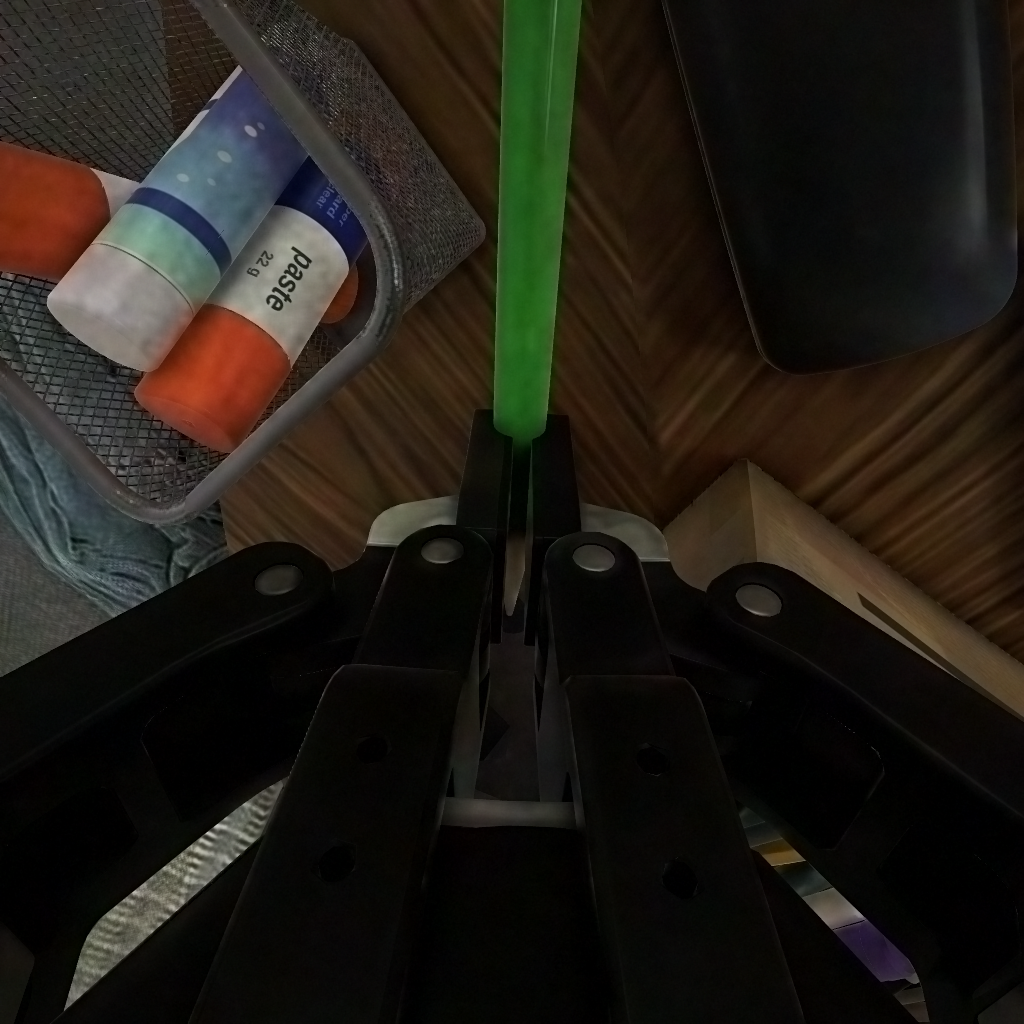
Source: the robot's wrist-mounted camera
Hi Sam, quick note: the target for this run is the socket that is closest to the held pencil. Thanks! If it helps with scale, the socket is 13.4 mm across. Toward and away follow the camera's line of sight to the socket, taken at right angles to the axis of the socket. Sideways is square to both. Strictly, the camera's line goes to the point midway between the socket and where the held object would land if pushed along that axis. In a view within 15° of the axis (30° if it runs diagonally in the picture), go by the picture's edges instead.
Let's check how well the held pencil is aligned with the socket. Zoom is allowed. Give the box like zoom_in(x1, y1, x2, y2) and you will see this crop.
zoom_in(420, 490, 610, 680)
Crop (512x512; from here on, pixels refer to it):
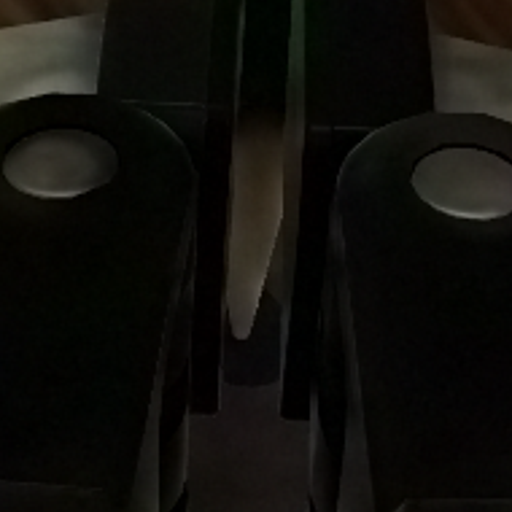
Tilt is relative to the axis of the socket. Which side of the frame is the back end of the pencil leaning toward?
Left
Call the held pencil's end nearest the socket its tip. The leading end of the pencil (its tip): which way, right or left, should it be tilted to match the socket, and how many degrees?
Left, 22°
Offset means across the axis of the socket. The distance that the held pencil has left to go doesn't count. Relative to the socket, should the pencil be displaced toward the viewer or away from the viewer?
Away from the viewer
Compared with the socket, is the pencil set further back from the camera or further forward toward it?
Further forward
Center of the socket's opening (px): [221, 320]
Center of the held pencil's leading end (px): [241, 333]
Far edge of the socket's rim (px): [250, 277]
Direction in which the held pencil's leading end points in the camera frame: [-0.04, 0.82, 0.57]
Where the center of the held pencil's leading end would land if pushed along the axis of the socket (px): [225, 357]
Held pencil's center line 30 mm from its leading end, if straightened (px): [430, 48]
